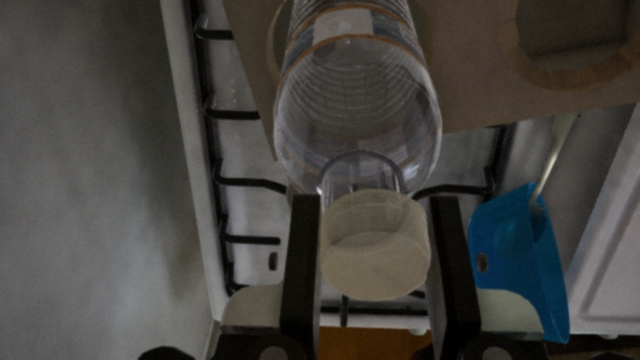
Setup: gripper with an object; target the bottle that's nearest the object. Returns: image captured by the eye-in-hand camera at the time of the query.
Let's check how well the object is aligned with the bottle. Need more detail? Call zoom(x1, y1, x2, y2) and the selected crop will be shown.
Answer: zoom(170, 50, 450, 330)
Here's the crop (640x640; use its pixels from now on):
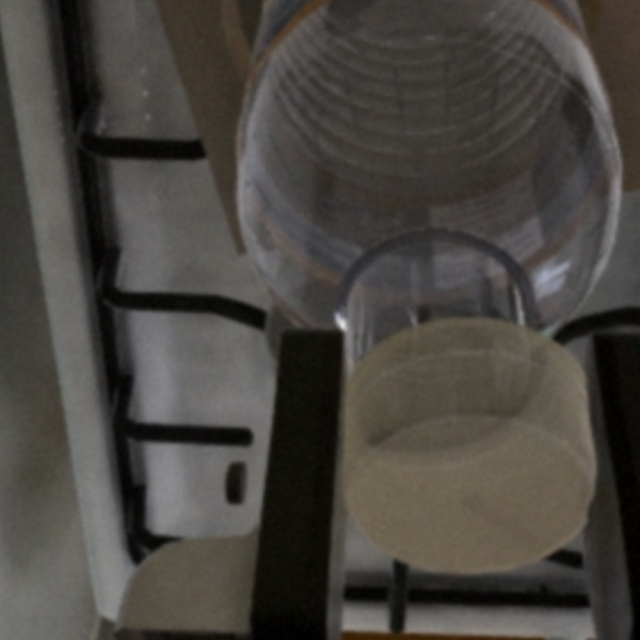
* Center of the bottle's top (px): (436, 364)
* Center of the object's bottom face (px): (465, 408)
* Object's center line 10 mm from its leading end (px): (469, 477)
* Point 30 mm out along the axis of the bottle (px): (446, 530)
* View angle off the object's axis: 46°
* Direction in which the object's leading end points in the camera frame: [0.03, -0.66, 0.75]
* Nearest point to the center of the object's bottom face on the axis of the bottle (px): (443, 492)
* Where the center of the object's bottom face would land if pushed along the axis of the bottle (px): (454, 285)

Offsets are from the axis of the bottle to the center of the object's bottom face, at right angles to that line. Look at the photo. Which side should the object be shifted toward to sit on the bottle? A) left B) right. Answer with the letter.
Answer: A

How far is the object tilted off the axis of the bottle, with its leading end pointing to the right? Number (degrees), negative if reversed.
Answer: 1

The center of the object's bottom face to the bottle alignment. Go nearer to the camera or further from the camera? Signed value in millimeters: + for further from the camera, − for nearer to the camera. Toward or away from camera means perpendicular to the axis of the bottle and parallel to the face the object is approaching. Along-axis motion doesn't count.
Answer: 13

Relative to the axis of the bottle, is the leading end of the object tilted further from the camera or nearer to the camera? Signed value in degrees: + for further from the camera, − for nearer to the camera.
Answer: -5

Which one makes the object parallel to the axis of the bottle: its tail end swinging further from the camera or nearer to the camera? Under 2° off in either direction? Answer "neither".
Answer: Nearer
